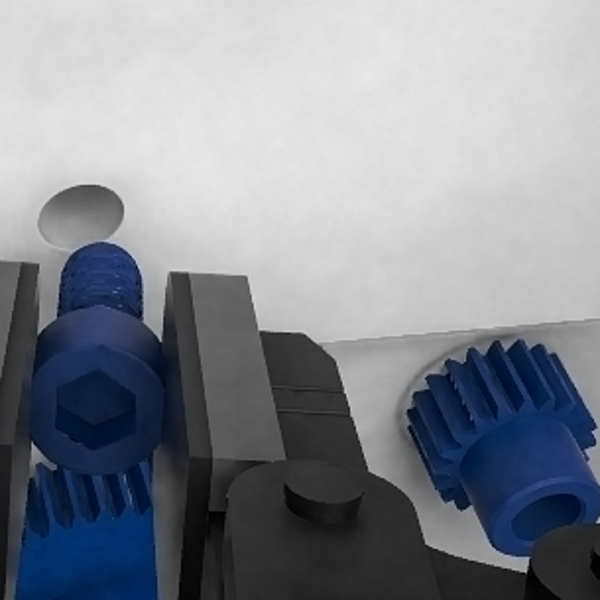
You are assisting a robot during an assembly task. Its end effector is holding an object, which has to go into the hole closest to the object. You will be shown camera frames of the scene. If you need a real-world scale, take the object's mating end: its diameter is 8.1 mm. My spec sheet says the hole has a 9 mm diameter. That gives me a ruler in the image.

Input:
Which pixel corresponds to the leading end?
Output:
(101, 280)

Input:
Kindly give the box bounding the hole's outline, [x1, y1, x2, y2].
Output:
[39, 186, 123, 251]

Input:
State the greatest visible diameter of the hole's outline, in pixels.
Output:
85 px

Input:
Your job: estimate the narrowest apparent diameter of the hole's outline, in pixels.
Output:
62 px

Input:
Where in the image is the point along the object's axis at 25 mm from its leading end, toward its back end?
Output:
(96, 395)

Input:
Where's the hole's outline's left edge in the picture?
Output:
(40, 231)

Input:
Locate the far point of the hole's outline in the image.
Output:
(90, 248)

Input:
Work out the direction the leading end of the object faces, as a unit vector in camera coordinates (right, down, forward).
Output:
[0.03, -0.32, 0.95]

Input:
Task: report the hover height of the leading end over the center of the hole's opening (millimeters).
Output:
9.7 mm

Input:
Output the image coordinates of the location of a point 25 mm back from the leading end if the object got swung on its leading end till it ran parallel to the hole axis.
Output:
(160, 471)

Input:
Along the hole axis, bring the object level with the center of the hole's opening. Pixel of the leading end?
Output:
(81, 216)

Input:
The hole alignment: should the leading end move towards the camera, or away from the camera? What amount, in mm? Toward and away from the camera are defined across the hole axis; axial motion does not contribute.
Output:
away, 0.3 mm

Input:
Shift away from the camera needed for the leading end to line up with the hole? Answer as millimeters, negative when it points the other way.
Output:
0.3

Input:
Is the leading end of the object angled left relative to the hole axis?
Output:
no

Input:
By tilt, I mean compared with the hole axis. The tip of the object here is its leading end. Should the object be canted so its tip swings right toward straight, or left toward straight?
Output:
Left

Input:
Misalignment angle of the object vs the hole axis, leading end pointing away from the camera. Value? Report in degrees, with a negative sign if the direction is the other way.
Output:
23

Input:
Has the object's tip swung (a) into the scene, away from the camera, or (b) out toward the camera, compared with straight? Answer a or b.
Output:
a
